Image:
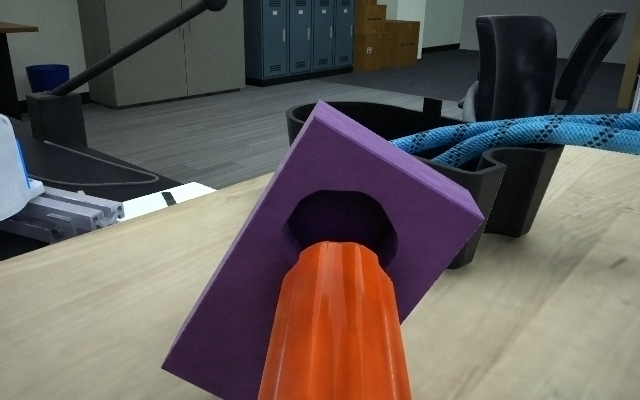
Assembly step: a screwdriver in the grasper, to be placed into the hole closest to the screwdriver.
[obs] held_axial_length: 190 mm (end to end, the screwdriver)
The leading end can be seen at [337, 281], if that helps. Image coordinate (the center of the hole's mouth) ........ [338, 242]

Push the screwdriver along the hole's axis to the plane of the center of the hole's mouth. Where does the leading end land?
[338, 269]
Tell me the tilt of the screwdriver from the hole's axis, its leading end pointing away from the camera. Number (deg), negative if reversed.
0
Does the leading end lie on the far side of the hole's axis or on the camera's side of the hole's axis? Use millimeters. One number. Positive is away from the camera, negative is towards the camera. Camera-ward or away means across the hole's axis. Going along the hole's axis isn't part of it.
+9
